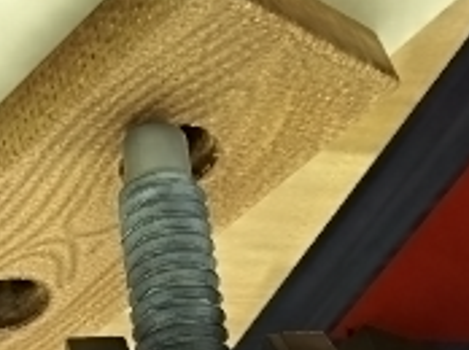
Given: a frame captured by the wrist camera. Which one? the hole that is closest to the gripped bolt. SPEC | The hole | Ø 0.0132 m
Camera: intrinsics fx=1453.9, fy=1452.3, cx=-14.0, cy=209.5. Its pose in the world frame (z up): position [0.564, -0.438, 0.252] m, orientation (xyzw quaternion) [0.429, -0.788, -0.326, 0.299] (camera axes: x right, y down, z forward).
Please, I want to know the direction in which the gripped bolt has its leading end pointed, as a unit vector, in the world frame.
[0.03, -0.17, -0.98]

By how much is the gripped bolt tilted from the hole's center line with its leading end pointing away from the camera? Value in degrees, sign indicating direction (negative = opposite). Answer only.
-4

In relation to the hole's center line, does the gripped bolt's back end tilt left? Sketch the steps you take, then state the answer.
Leading end at [153, 138]
30 mm back along its center line: [181, 346]
If it were straight, that would be at [220, 328]
The difference has a component of 42.8 px left
At about 8.55 px/mm, that's 42.8 / 8.55 = 5.0 mm
Its back end leans asin(5.0 / 30) = 10° that way, so its leading end points right
So: Yes

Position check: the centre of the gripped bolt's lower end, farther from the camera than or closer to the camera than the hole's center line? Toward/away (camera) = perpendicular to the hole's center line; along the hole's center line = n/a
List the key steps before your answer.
Leading end at [153, 138], hole at [169, 160]
Gap along the axis ≈ 2.9 mm
Pushed straight in, it lands at [147, 122]
Its miss has a component of 43.1 px closer to the camera
Scale that way ≈ 4.64 px/mm
Offset = 43.1 / 4.64 = 9.3 mm
So: Closer

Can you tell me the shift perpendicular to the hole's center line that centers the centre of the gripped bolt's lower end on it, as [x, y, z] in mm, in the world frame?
[-9.3, 0.5, 0.0]

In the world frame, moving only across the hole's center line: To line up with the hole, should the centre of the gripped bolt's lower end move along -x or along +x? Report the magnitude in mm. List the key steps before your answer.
Move right ≈ 1.1 mm, along [-0.17, -0.99, 0.00]
Move farther from the camera ≈ 9.3 mm, along [-0.99, 0.17, 0.00]
x: 1.1 × -0.17 + 9.3 × -0.99 = -9.4 mm
So: -x, 9.4 mm
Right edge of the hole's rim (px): [215, 143]
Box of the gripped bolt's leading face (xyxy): [120, 119, 185, 156]
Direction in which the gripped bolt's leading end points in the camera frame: [-0.05, -0.85, 0.53]
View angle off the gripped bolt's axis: 56 degrees
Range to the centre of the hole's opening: 19.9 cm
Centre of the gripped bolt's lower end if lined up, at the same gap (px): [175, 176]
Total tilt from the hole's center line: 10 degrees
